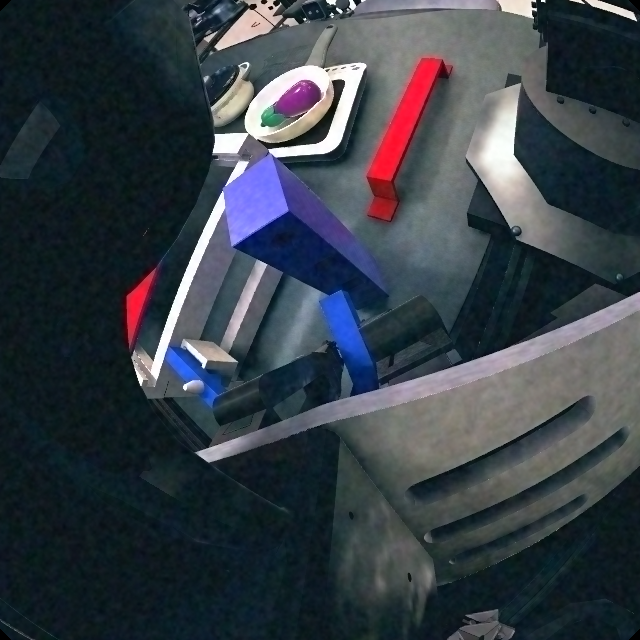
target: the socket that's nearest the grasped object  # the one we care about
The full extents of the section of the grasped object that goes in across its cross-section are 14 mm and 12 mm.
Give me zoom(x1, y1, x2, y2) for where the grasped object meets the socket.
zoom(250, 200, 440, 390)
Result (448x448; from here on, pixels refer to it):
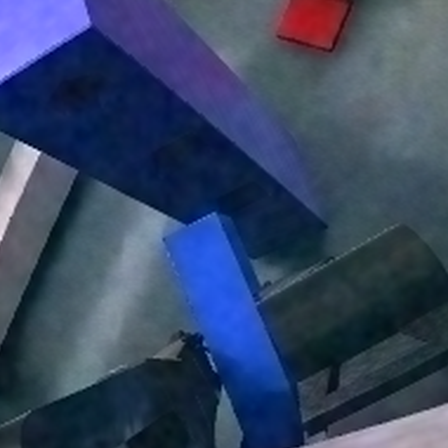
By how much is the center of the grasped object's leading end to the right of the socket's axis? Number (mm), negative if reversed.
-0.2
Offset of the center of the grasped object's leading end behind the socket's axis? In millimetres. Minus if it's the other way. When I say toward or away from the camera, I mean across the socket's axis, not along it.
-10.4
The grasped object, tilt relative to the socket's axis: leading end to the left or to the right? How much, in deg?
left, 5 degrees
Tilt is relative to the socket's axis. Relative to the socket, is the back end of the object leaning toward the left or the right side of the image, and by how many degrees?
Toward the right side, 5 degrees
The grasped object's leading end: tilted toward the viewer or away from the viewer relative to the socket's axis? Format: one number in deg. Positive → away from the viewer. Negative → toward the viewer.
-9
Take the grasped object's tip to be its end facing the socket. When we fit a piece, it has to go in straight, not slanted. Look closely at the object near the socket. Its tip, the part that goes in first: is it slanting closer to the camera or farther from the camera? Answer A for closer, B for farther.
A
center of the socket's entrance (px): [175, 157]
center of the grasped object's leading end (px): [196, 226]
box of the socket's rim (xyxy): [131, 132, 216, 180]
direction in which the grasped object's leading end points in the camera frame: [-0.38, -0.91, 0.16]
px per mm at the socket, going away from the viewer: 1.8
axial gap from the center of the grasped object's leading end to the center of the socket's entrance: 24.0 mm
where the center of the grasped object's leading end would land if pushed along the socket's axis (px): [168, 139]
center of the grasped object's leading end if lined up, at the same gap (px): [202, 241]
